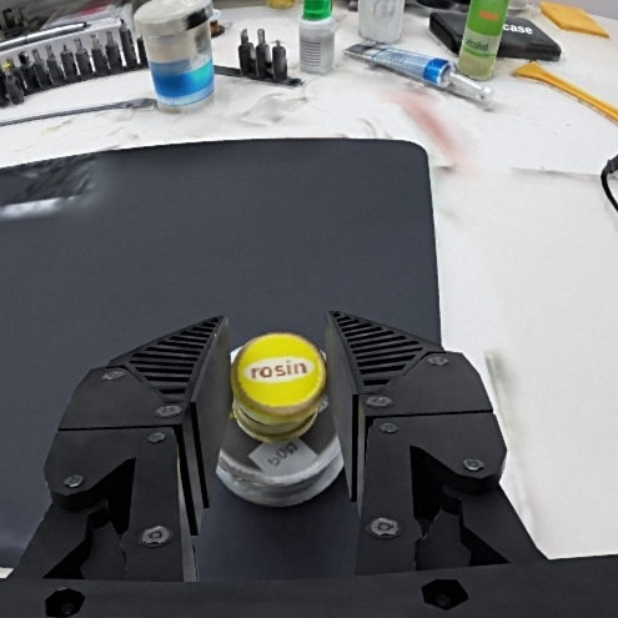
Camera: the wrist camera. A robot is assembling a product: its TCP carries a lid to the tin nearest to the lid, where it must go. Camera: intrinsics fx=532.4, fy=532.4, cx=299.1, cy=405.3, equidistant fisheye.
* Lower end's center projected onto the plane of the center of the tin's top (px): x=281, y=395
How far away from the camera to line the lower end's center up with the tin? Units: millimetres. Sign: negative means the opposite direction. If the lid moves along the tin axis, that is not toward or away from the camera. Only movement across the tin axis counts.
2.8
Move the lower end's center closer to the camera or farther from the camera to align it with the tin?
Farther
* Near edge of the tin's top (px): x=278, y=425
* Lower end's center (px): x=279, y=382
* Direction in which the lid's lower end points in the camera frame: [0.00, 0.44, 0.90]
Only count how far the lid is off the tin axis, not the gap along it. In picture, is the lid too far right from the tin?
Yes
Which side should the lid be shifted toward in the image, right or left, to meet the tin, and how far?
Left, 2.1 mm
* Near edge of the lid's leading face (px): x=285, y=425
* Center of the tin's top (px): x=273, y=389
